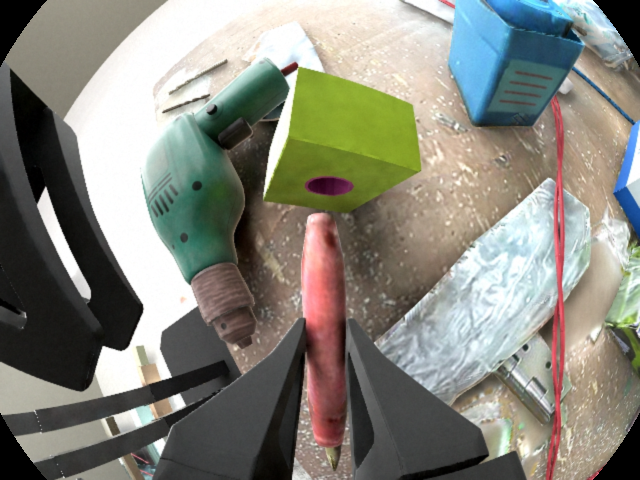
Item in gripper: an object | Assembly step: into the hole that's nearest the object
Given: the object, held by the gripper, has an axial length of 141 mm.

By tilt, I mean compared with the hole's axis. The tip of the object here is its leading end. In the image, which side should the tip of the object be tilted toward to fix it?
Right
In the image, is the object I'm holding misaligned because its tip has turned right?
No
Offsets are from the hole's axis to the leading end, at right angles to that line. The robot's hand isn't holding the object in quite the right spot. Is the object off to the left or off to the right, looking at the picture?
It's off to the left.
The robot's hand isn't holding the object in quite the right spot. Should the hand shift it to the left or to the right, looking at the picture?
It should shift it to the right.
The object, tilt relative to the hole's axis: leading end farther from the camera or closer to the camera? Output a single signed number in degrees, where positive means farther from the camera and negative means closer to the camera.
1
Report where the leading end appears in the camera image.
[320, 216]
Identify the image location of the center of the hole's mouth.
[328, 186]
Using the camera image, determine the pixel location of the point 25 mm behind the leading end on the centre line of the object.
[322, 269]
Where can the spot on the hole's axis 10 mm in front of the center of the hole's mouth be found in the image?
[327, 206]
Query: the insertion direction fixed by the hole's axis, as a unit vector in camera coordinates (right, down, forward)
[0.05, -0.98, 0.17]
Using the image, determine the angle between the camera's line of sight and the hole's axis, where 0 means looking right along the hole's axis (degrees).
68
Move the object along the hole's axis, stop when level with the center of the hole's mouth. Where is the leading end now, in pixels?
[322, 186]
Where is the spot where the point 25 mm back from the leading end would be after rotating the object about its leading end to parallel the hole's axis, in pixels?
[317, 269]
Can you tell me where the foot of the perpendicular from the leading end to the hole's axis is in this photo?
[327, 217]
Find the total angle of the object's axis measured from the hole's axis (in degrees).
5
